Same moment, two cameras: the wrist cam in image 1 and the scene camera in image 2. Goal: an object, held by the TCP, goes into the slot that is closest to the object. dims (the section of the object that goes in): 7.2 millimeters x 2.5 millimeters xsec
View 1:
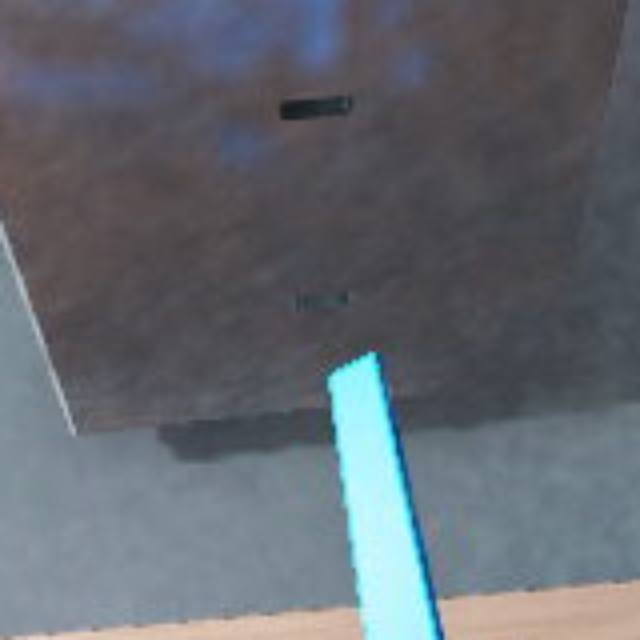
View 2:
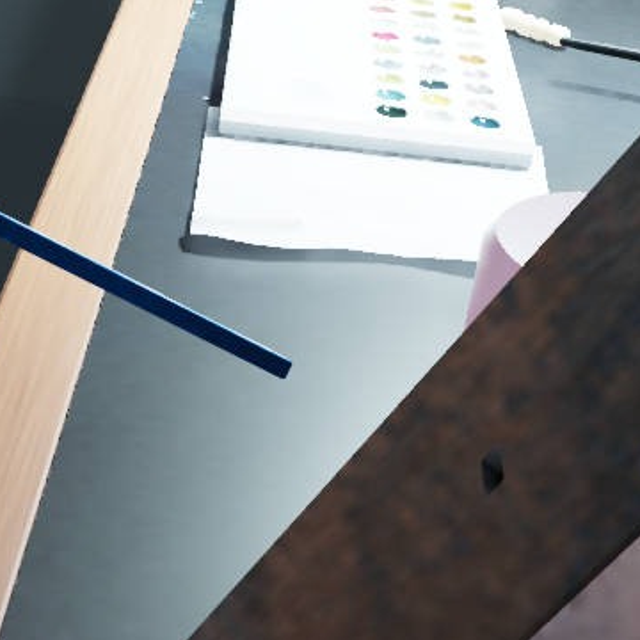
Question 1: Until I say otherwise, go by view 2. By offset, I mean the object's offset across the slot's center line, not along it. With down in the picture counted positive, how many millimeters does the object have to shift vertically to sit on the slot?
-3.4 mm
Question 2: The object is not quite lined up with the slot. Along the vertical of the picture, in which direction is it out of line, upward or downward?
Downward
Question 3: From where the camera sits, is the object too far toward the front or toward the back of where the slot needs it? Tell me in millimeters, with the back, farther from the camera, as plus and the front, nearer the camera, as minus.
+1.5 mm
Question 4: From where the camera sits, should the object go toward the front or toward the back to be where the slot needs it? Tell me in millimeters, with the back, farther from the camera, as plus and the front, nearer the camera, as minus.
-1.5 mm
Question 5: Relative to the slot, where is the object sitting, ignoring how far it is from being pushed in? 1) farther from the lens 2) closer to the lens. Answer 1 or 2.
1
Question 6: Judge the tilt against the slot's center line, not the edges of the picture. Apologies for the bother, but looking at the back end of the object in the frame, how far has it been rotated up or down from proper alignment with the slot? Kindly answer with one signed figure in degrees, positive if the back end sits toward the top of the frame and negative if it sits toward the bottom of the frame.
-5.7°
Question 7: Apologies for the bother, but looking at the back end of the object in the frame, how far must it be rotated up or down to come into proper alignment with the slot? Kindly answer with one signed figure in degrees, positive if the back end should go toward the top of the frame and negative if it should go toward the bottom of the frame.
+5.7°
